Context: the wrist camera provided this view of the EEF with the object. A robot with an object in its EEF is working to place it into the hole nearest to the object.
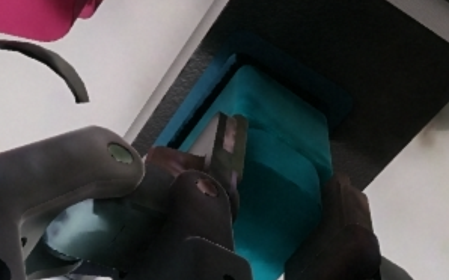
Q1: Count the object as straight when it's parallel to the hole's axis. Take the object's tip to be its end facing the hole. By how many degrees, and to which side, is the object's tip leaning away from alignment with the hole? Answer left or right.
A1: 3 degrees, left
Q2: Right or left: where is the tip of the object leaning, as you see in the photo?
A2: left
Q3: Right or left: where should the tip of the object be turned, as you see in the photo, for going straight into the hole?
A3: right
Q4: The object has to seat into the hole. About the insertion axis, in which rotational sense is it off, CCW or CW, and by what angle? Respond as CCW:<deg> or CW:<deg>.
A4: CW:3
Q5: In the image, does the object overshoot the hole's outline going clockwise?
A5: Yes.
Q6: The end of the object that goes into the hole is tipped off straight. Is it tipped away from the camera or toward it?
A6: away
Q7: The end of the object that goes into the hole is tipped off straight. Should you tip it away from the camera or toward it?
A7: toward
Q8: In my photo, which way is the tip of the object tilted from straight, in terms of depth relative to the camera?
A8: Away from the camera
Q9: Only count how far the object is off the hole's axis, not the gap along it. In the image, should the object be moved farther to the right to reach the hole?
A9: No
